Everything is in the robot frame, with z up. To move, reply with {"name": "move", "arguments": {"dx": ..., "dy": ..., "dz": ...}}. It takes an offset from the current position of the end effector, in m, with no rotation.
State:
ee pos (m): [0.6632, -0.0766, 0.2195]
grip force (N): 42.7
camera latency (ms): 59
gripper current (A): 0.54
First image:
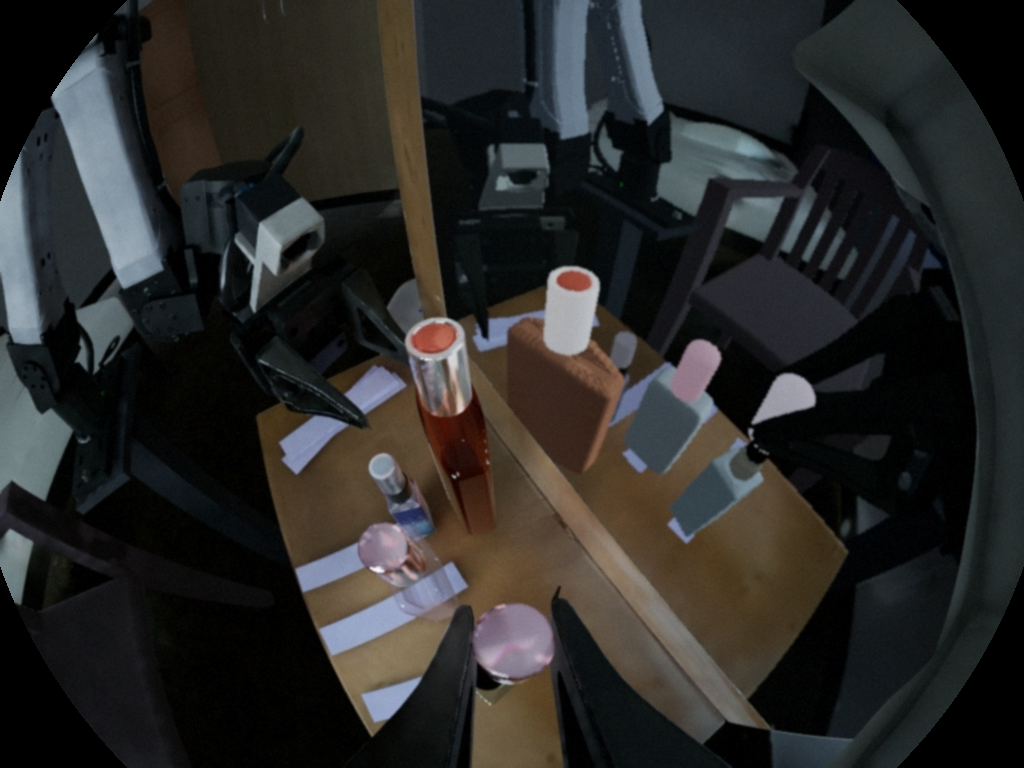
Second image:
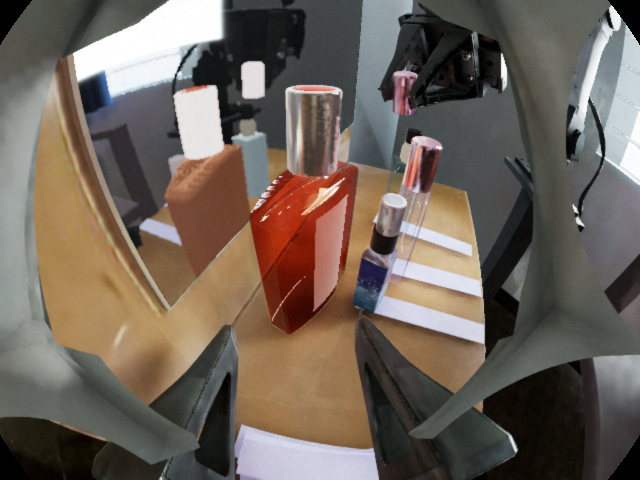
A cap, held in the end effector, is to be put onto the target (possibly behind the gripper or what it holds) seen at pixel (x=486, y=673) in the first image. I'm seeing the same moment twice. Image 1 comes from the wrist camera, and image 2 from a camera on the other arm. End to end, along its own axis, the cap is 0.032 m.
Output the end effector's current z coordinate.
0.2195 m
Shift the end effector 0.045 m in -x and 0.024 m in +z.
{"name": "move", "arguments": {"dx": -0.0450, "dy": 0.0000, "dz": 0.0240}}
